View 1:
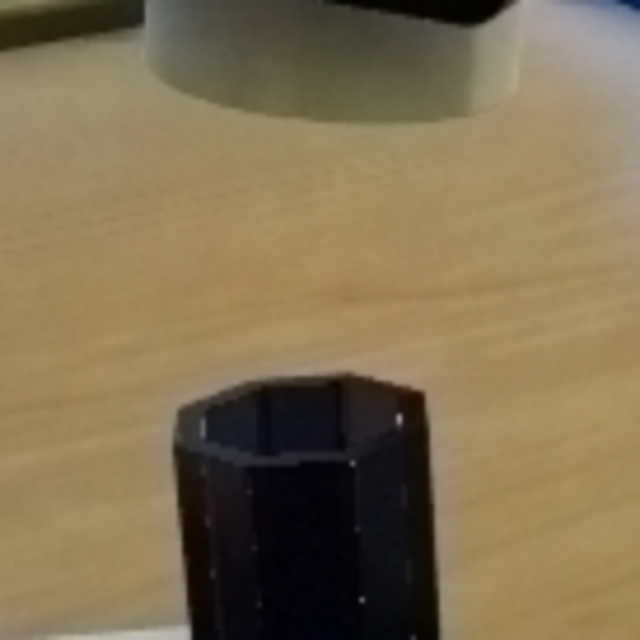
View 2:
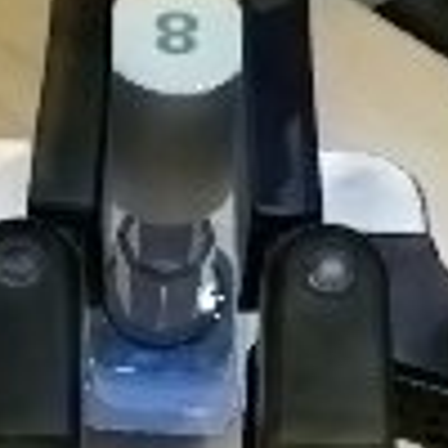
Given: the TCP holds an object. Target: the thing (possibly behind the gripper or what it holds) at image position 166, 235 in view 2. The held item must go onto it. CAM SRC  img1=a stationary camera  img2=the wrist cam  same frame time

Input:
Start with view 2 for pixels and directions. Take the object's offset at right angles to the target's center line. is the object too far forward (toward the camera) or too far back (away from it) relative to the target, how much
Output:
too far back, 2.7 mm
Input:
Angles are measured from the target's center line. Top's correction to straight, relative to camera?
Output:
10° toward the camera.
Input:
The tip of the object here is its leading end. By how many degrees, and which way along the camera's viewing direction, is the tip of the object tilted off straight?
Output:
10° toward the camera
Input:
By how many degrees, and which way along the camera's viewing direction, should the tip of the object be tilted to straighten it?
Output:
10° away from the camera
